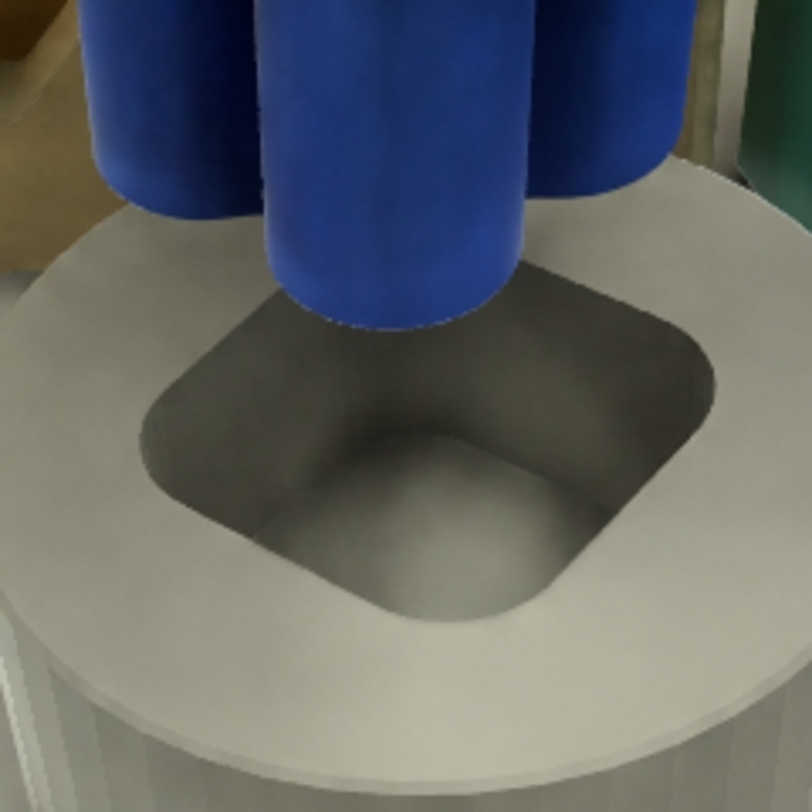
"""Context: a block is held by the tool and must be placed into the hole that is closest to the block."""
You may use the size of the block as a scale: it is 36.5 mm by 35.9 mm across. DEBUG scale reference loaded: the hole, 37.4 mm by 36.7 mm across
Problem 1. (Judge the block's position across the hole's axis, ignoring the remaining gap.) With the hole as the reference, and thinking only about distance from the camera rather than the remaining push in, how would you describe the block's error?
Further from the camera than the target
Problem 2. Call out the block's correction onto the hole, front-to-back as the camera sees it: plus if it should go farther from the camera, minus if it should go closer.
-9.7 mm
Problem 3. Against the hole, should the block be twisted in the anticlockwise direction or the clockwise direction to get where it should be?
anticlockwise
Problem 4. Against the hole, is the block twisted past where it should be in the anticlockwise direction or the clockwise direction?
clockwise
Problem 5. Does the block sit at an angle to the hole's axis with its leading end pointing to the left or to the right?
Left
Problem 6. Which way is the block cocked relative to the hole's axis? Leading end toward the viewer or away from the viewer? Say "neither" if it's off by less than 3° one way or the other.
neither
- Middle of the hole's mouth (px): (425, 409)
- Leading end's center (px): (385, 134)
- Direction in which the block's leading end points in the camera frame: [0.07, 0.65, 0.76]
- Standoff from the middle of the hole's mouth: 19.3 mm
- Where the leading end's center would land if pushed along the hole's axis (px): (395, 326)
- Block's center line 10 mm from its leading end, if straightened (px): (380, 22)
